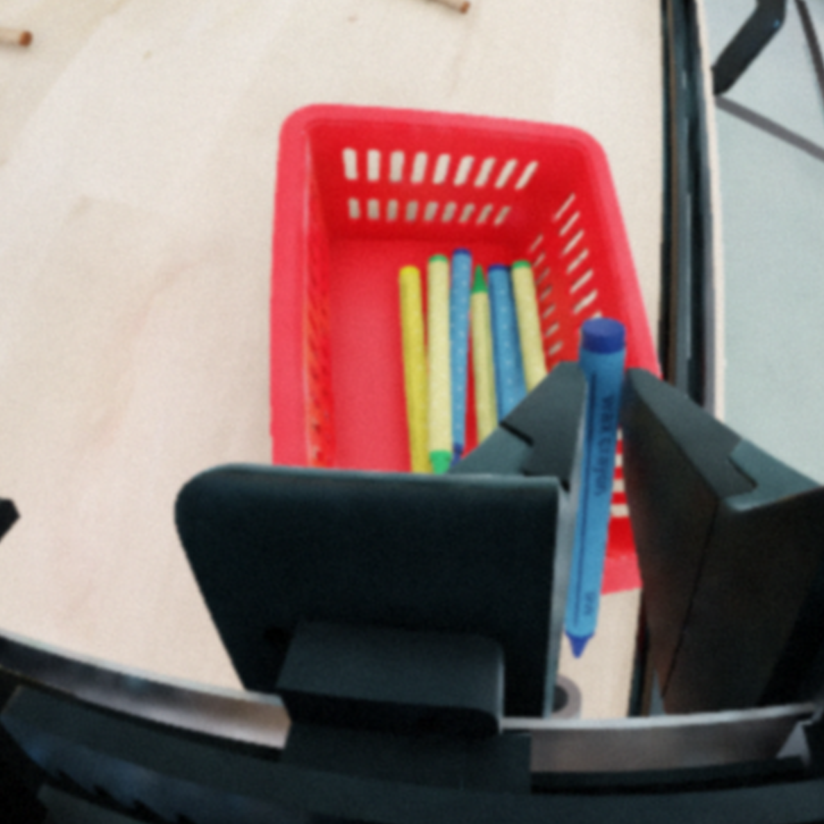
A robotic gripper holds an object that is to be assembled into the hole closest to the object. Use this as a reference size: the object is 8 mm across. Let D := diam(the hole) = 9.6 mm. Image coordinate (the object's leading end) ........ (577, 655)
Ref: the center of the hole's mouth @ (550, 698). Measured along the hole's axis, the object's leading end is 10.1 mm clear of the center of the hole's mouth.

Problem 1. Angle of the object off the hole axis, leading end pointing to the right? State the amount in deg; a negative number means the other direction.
-1

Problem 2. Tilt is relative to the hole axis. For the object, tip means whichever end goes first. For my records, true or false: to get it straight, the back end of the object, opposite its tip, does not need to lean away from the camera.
False

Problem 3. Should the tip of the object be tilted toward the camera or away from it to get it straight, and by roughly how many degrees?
Toward the camera, 3°

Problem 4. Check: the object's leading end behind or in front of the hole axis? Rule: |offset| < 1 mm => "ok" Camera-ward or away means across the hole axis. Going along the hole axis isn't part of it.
Behind

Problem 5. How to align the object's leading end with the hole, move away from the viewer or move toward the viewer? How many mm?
Toward, 7 mm
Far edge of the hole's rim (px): (551, 683)
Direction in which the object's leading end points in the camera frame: [0.00, 0.87, 0.49]
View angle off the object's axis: 34 degrees
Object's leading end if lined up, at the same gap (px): (550, 676)
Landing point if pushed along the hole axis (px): (575, 678)
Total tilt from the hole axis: 3 degrees
